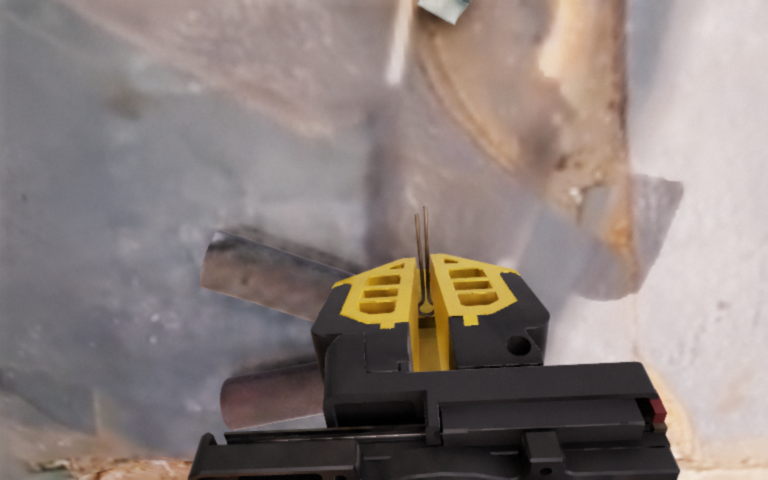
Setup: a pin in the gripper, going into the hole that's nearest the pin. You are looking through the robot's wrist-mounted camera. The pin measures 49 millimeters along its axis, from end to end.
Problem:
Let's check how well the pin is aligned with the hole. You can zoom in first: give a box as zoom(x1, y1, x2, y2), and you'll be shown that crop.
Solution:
zoom(360, 220, 470, 330)
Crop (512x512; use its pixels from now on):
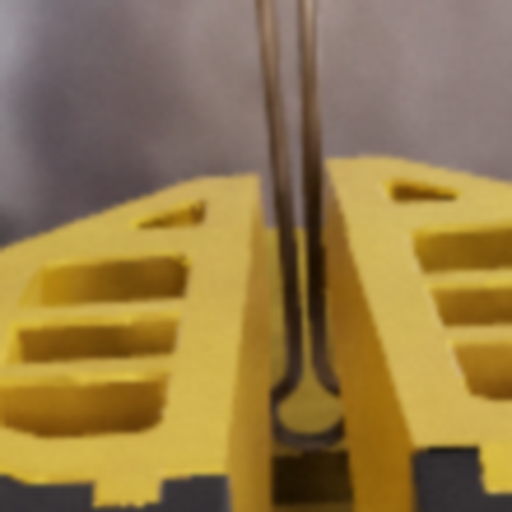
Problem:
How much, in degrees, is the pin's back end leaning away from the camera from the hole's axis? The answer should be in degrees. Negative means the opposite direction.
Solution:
+8.8
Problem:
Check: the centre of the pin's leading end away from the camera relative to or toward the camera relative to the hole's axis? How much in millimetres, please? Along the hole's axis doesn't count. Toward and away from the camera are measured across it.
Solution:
away, 0.4 mm
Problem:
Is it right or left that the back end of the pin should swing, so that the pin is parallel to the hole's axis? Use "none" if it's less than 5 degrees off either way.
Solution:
none
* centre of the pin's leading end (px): (312, 449)
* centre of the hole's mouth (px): (335, 475)
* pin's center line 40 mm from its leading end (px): (288, 42)
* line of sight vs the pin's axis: 49.4 degrees
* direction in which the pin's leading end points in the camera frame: [0.09, 0.84, 0.54]
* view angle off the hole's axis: 40.0 degrees
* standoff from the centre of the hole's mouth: 3.0 mm
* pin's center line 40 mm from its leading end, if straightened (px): (292, 91)
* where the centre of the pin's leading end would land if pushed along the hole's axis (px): (314, 472)
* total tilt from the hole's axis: 8.8 degrees
